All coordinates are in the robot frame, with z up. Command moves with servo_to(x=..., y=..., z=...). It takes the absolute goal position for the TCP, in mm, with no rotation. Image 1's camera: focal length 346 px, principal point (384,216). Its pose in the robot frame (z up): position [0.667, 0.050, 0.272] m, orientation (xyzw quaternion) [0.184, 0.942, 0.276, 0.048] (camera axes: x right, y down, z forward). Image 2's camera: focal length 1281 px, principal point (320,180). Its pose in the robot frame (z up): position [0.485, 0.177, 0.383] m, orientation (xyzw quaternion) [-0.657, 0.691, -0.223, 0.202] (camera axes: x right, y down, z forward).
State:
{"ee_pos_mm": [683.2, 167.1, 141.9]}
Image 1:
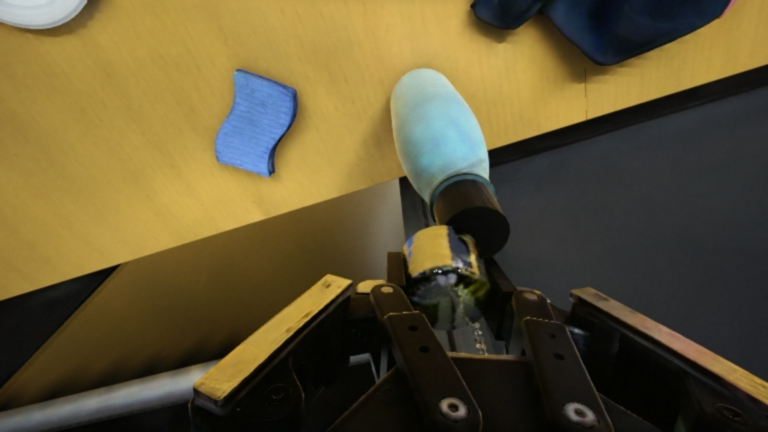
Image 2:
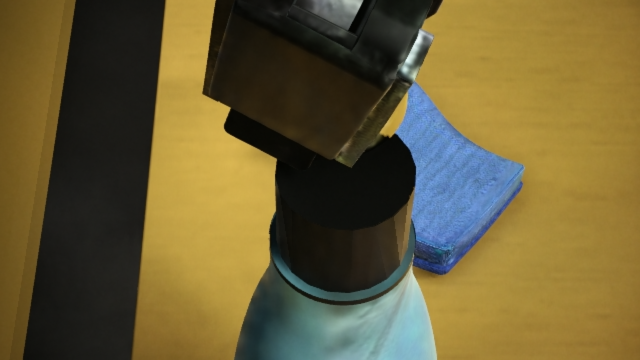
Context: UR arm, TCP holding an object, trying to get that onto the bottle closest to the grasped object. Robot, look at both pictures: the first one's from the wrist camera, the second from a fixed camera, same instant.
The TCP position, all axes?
[683.2, 167.1, 141.9]

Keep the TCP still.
servo_to(x=683.2, y=167.1, z=141.9)

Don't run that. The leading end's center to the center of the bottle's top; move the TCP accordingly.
servo_to(x=664.1, y=163.7, z=138.7)
